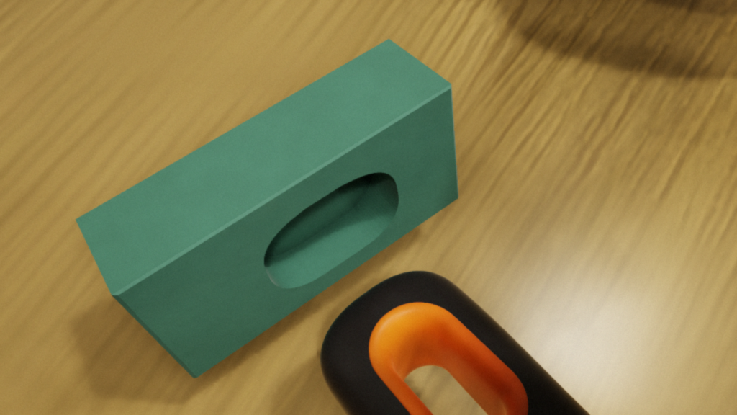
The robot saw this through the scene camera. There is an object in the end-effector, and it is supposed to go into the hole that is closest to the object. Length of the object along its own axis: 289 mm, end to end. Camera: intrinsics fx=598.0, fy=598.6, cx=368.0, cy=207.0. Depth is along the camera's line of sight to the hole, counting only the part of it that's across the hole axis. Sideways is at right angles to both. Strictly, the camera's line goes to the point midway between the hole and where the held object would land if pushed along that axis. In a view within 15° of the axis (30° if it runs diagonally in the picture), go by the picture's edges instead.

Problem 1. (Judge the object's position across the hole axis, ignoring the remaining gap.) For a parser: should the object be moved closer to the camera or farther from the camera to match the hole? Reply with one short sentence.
It should be moved closer to the camera.

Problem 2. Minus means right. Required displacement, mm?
-5.7 mm
